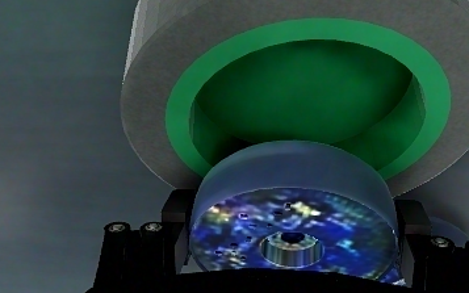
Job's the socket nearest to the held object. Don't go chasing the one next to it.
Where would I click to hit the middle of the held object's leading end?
(293,201)
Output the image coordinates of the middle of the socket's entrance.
(305,128)
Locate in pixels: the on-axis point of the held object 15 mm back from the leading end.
(292,238)
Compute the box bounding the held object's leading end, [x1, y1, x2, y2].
[202, 136, 386, 251]
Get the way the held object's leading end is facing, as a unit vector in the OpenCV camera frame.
[0.08, -0.73, 0.68]
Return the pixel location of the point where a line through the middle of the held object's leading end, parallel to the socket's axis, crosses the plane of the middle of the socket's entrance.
(292,190)
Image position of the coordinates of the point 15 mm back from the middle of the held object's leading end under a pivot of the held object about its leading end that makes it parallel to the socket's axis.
(296,241)
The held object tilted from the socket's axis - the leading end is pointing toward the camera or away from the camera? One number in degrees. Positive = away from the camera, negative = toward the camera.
7
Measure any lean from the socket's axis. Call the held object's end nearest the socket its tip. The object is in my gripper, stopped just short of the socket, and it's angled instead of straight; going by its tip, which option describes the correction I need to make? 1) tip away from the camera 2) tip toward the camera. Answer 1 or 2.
2
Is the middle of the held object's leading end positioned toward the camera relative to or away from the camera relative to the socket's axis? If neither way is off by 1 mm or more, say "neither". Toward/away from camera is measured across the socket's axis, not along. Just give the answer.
Away
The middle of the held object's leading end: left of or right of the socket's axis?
Left
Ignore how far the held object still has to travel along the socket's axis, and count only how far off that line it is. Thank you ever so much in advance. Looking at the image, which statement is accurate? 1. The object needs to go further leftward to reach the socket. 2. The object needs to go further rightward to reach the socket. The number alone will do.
2
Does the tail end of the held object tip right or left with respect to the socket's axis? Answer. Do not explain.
Left
